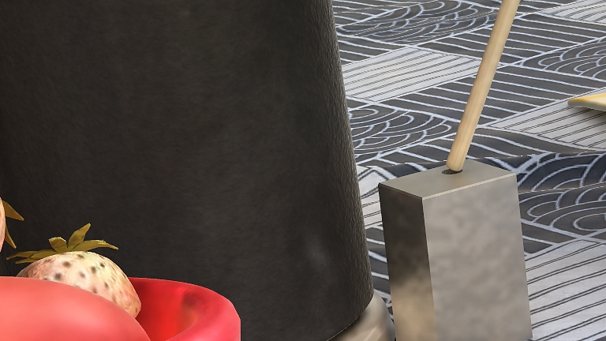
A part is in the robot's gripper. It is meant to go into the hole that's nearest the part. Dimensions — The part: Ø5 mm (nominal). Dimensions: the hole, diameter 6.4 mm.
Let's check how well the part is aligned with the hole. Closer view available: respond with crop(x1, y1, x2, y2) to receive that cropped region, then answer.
crop(390, 90, 500, 200)
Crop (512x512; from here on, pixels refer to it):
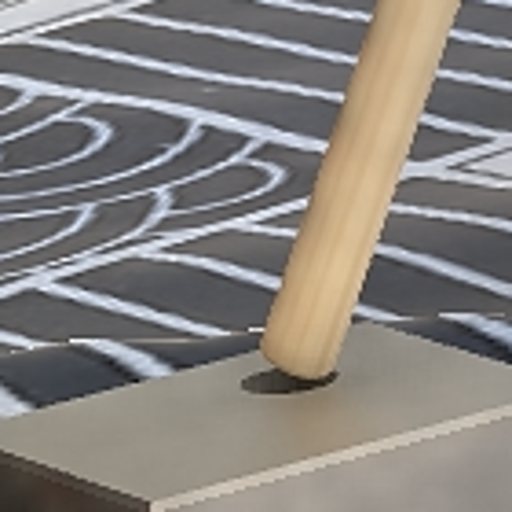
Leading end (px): (293, 364)
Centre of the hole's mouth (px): (289, 380)
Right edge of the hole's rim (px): (339, 374)
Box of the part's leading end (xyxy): [257, 345, 330, 382]
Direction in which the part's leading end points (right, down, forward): [-0.28, 0.88, 0.39]
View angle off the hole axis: 75 degrees
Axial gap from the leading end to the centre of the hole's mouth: 1.0 mm
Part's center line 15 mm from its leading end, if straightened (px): (268, 132)
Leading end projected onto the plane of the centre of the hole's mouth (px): (295, 378)
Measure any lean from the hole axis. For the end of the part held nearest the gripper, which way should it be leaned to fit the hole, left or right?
left
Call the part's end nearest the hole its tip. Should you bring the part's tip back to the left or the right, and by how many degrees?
The right, 23°
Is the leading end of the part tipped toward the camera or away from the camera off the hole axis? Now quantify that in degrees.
8 degrees away
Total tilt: 25 degrees
